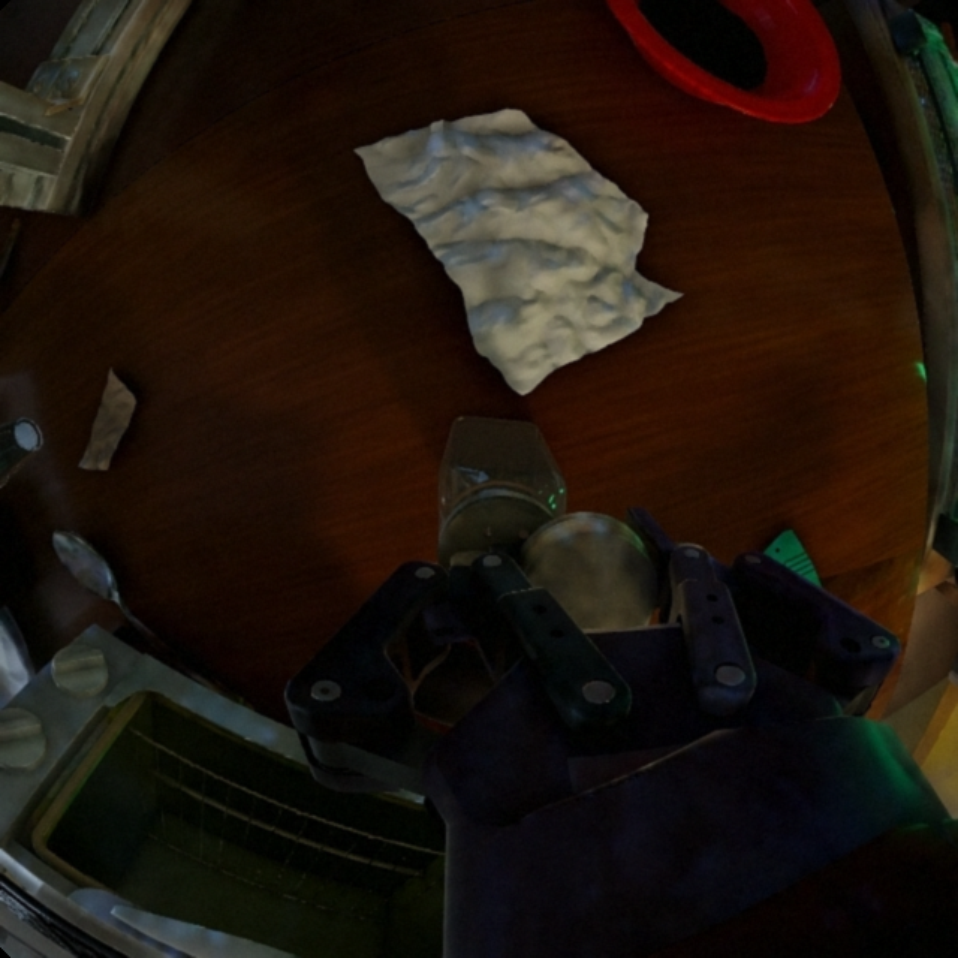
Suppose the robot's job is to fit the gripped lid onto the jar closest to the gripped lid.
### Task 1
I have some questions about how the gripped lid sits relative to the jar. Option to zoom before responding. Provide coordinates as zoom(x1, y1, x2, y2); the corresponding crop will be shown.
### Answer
zoom(390, 330, 820, 760)
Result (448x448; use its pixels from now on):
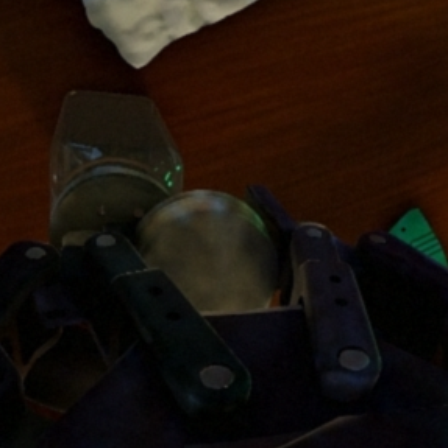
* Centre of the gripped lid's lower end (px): (201, 262)
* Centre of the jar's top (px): (118, 242)
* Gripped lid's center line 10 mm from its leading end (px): (208, 279)
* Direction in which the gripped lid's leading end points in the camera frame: [0.00, -0.26, 0.96]
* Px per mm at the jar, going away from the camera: 3.0
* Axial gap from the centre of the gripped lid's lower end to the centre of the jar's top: 2.5 mm
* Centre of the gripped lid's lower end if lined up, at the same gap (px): (118, 246)
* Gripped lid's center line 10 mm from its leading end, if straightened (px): (208, 280)
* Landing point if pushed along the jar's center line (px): (199, 258)
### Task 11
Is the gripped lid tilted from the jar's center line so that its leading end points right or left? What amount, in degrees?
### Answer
0°
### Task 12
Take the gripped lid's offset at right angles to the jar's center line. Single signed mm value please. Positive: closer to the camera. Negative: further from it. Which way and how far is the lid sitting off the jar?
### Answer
-13.9
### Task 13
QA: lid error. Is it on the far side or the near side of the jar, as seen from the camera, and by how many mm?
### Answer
Far side, 13.9 mm
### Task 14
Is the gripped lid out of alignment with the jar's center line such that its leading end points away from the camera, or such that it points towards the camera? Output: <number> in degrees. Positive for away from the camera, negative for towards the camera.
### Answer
+2
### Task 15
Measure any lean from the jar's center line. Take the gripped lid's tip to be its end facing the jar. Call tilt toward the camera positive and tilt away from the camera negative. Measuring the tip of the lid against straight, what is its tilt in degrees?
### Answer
-2°
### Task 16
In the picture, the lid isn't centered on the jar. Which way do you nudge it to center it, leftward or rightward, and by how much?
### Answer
Leftward, 21.8 mm
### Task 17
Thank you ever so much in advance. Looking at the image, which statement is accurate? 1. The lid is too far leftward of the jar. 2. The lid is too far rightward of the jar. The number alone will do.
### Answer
2
